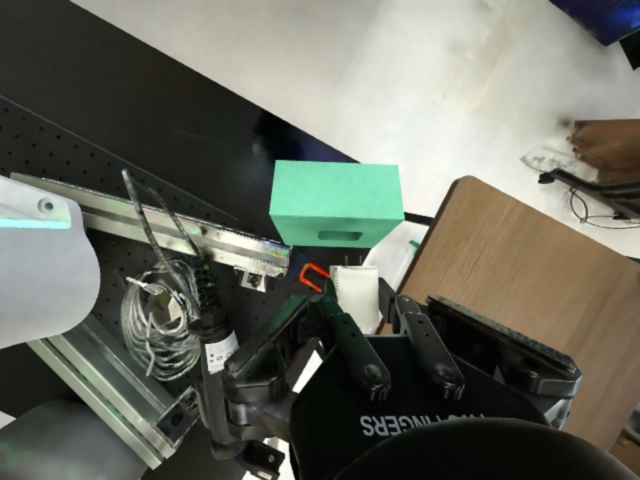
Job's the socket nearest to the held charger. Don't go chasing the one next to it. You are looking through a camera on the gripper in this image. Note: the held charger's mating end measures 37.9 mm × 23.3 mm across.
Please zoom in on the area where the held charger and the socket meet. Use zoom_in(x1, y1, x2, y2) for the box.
zoom_in(280, 180, 430, 330)
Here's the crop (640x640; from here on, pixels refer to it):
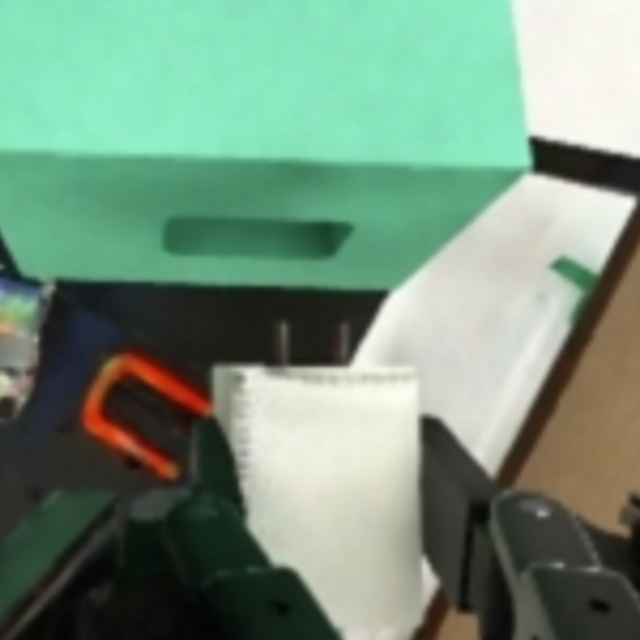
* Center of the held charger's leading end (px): (310, 323)
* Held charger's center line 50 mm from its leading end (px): (313, 577)
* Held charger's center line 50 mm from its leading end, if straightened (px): (317, 586)
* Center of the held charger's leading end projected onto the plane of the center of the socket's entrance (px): (307, 217)

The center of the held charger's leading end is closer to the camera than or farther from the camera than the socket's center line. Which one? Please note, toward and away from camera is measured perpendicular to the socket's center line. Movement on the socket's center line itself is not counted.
Closer

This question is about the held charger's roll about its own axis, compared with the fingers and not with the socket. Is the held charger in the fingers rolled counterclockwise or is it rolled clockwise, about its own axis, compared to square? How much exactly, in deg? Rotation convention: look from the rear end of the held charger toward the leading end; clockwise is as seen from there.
Clockwise, 6 deg
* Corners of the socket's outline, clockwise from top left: (164, 215), (358, 222), (331, 260), (162, 254)

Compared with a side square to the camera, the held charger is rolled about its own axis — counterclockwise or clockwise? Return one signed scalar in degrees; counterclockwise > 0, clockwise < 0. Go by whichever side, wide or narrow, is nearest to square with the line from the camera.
-18
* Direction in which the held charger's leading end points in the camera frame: [0.01, -0.99, 0.13]
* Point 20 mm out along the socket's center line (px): (254, 323)
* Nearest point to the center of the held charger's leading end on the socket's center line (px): (254, 337)

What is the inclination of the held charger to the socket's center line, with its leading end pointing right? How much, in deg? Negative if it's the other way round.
0

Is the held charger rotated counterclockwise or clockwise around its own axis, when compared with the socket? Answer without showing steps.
Clockwise

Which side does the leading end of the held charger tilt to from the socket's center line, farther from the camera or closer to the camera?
Closer

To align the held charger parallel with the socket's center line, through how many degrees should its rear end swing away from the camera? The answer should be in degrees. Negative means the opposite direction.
-11

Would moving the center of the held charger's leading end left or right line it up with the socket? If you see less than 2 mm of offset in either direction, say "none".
Left
